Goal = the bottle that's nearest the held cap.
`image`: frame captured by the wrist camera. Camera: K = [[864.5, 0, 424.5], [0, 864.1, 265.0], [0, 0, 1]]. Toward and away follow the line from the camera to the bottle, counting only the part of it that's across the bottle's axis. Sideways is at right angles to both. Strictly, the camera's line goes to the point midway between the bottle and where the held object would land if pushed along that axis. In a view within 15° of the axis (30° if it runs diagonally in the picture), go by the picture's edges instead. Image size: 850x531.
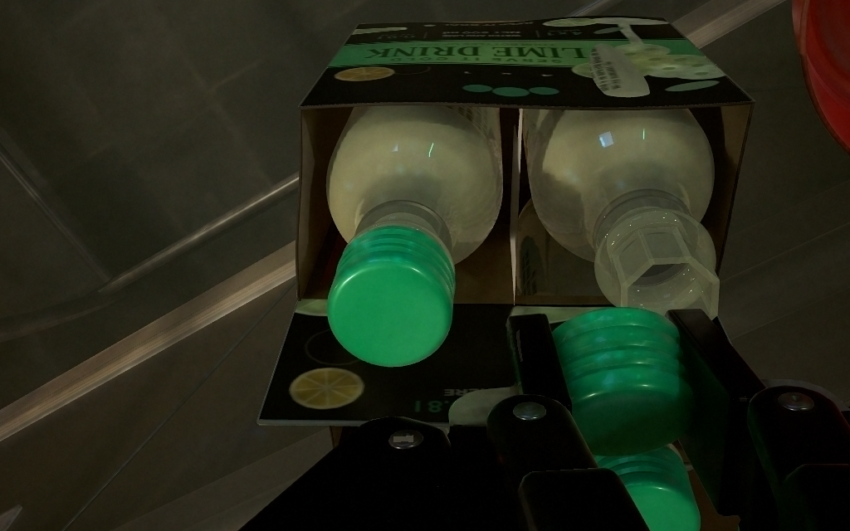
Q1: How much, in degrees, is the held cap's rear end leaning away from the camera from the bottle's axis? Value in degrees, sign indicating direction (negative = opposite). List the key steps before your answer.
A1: Leading end at [610, 344]
10 mm back along its center line: [617, 390]
If it were straight, that would be at [617, 373]
The difference has a component of 19.5 px away from the camera
At about 4.67 px/mm, that's 19.5 / 4.67 = 4.2 mm
Its rear end leans asin(4.2 / 10) = 25° that way, so its leading end points toward the camera
=> 25
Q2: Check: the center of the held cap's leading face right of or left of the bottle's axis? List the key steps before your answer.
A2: Leading end at [610, 344], bottle at [669, 300]
Gap along the axis ≈ 11.4 mm
Pushed straight on, it lands at [602, 314]
Its miss has a component of 67.5 px left
Scale that way ≈ 5.16 px/mm
Offset = 67.5 / 5.16 = 13.1 mm
=> Left
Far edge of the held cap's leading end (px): [625, 376]
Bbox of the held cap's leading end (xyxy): [541, 304, 680, 379]
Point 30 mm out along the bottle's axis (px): [703, 387]
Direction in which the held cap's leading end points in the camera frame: [0.00, -0.78, 0.62]
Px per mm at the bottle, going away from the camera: 4.4
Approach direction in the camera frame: [0.06, -0.44, 0.89]
